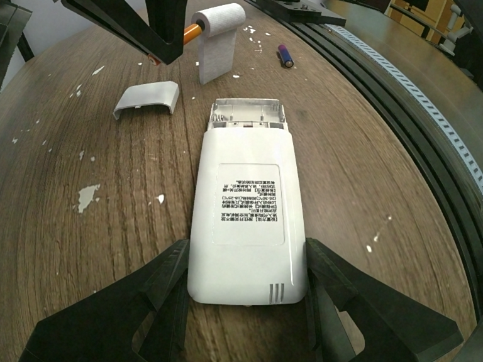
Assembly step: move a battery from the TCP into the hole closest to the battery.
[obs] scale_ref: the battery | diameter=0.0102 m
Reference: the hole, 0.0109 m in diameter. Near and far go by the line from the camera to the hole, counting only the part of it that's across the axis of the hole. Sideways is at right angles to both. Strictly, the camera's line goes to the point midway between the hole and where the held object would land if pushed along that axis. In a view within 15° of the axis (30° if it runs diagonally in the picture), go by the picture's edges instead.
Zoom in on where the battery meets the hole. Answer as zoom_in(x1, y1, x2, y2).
zoom_in(140, 0, 240, 100)
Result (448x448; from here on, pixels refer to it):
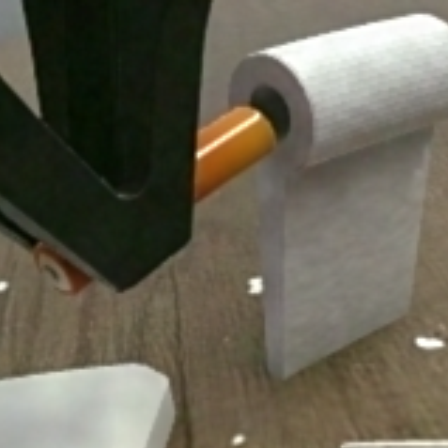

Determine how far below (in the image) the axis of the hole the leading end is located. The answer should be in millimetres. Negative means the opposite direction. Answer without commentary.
1.9

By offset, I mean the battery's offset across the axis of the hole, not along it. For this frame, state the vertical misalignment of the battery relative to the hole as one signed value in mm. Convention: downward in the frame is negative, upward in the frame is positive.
-1.9 mm

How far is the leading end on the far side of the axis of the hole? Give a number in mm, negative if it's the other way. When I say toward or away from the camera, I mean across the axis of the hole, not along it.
0.3

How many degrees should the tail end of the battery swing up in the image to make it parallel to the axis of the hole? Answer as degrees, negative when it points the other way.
12

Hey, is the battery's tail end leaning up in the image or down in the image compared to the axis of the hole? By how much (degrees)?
down, 12°
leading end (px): [255, 129]
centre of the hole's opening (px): [269, 114]
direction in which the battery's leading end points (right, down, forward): [0.60, -0.76, 0.24]
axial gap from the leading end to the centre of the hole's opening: 3.5 mm
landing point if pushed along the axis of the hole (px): [271, 124]
